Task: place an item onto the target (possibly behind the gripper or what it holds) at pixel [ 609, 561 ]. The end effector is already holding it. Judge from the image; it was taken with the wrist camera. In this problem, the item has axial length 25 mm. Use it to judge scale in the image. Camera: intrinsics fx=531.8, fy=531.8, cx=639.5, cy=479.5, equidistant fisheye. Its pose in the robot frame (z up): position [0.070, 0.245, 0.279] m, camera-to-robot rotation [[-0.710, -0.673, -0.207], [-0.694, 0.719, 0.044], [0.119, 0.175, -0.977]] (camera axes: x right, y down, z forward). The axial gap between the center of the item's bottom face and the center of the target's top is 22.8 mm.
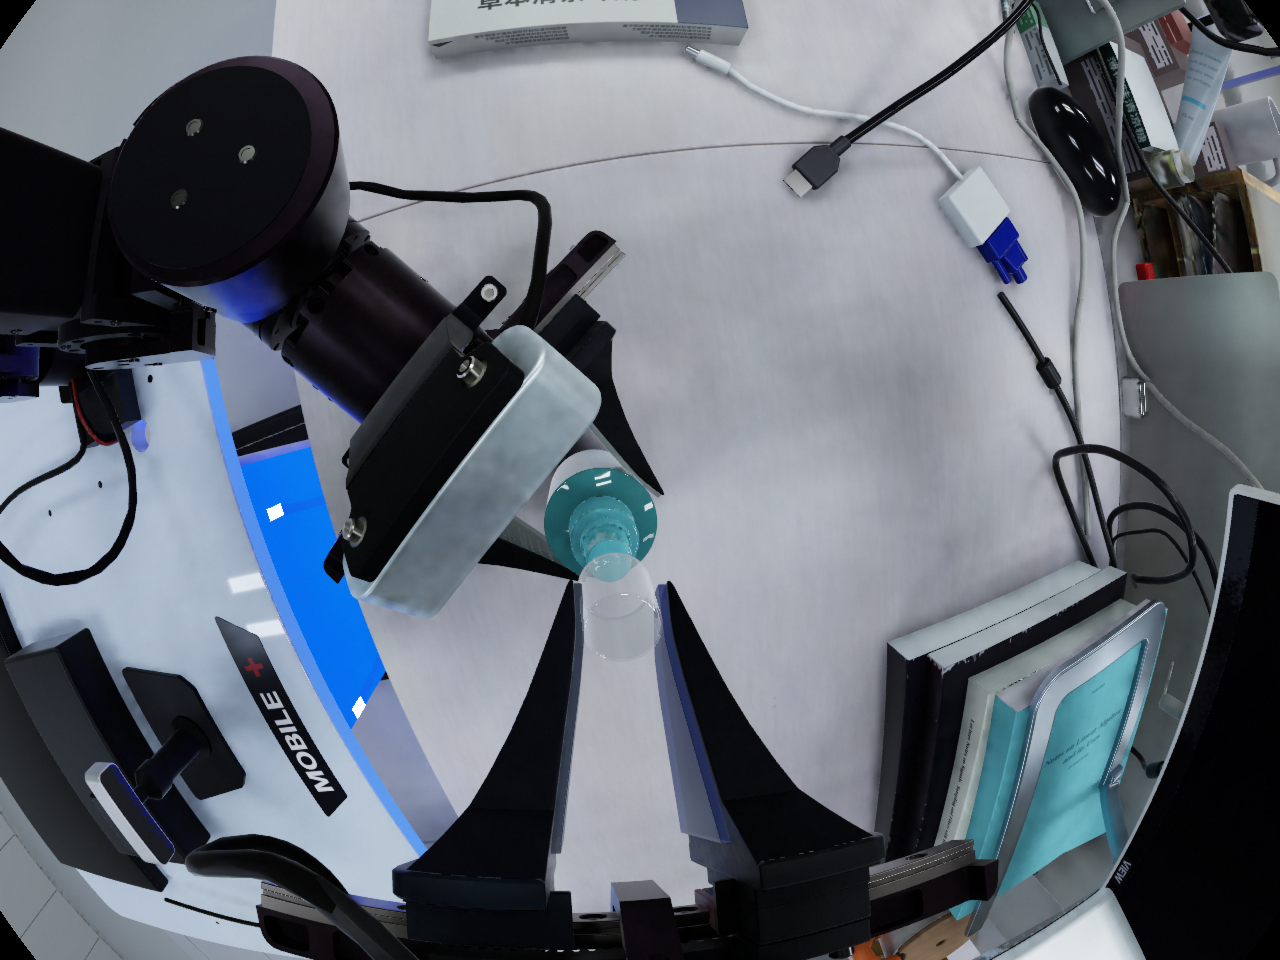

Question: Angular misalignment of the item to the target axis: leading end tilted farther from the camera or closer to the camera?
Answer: closer
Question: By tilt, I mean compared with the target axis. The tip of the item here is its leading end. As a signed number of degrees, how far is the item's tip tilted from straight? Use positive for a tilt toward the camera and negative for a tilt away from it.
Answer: +2°
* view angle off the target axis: 19°
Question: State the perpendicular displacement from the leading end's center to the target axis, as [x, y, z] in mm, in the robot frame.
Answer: [-0.4, 0.1, 0.0]
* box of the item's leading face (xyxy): [577, 552, 650, 619]
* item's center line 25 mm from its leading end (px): x=623, y=629
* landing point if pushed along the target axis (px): x=609, y=560
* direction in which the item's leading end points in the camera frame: [-0.13, -0.22, 0.97]
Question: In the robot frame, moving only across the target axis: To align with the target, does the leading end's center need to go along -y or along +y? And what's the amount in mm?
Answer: +y, 0.1 mm
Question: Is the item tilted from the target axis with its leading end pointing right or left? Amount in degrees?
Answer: 0°
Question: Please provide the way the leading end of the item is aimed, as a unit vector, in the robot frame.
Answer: [0.03, -0.02, -1.00]
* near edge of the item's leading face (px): x=607, y=553
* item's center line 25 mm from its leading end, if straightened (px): x=622, y=625
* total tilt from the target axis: 2°
